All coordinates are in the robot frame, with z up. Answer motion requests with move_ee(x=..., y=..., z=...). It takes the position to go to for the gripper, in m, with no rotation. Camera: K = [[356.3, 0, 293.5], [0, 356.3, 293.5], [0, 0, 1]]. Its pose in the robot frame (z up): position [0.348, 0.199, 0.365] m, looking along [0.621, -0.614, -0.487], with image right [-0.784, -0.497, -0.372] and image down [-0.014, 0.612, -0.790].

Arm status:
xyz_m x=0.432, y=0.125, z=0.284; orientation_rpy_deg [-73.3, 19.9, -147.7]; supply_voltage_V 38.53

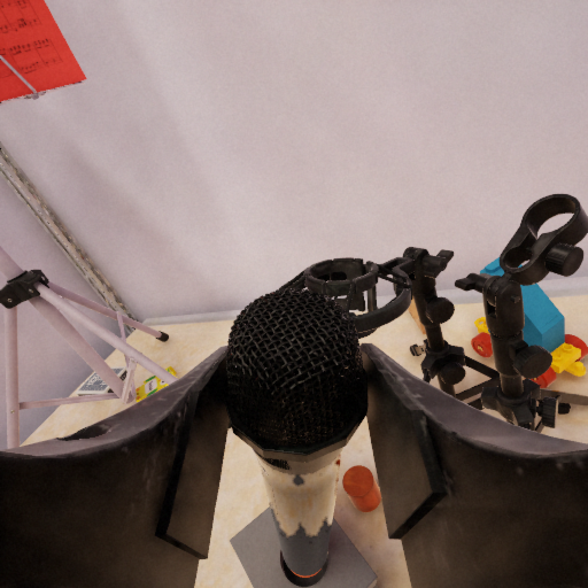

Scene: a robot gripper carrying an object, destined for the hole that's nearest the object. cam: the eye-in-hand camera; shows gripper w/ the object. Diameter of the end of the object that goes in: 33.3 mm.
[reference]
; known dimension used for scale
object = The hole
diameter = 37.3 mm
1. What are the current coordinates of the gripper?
x=0.432, y=0.125, z=0.284
